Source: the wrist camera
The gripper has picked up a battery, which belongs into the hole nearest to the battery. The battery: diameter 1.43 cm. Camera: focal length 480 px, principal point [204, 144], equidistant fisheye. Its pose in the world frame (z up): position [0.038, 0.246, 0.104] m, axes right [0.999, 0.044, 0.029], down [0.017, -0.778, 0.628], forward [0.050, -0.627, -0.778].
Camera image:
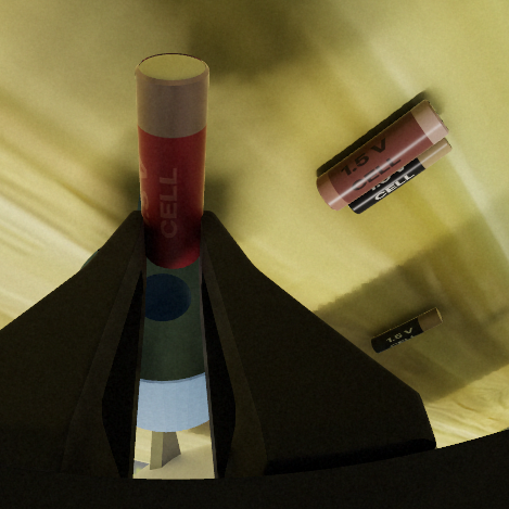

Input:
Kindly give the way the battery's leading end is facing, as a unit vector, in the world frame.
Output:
[0.01, -0.99, 0.10]
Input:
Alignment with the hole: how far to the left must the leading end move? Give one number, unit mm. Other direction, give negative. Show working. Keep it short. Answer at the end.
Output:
Leading end at [172, 252], hole at [162, 296]
Gap along the axis ≈ 23.8 mm
Pushed straight in, it lands at [173, 302]
Its miss has a component of 10.5 px to the right
Scale that way ≈ 3.44 px/mm
Offset = 10.5 / 3.44 = 3.1 mm
Final answer: 3.1
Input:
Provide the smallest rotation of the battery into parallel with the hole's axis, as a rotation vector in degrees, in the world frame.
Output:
[6, 0, 0]
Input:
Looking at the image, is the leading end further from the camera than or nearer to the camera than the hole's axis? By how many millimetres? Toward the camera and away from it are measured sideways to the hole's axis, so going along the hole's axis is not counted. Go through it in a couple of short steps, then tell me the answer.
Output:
Leading end at [172, 252], hole at [162, 296]
Gap along the axis ≈ 23.8 mm
Pushed straight in, it lands at [173, 302]
Its miss has a component of 5.9 px nearer to the camera
Scale that way ≈ 2.85 px/mm
Offset = 5.9 / 2.85 = 2.1 mm
Final answer: Nearer, 2.1 mm
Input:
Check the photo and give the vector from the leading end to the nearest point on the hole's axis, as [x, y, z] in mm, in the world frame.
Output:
[-3.1, 0.0, -1.9]
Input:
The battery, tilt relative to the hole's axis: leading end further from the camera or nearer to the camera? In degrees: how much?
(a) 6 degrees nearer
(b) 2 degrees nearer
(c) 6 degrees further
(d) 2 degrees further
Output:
a
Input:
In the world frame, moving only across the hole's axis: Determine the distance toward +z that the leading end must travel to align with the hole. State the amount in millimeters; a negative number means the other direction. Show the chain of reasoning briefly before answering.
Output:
Move to the right ≈ -3.0 mm, along [1.00, 0.00, -0.04]
Move further from the camera ≈ 2.1 mm, along [-0.04, 0.00, -1.00]
z: -3.0 × -0.04 + 2.1 × -1.0 = -2.0 mm
Final answer: -2.0
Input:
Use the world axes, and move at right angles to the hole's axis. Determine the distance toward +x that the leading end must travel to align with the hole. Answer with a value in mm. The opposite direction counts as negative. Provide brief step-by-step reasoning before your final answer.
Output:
Move to the right ≈ -3.0 mm, along [1.00, 0.00, -0.04]
Move further from the camera ≈ 2.1 mm, along [-0.04, 0.00, -1.00]
x: -3.0 × 1.0 + 2.1 × -0.04 = -3.1 mm
Final answer: -3.1
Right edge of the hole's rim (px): [191, 296]
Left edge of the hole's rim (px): [133, 296]
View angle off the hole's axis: 33 degrees
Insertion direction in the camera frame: [-0.04, 0.78, 0.63]
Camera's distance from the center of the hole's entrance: 14.3 cm
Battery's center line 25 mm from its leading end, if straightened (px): [172, 180]
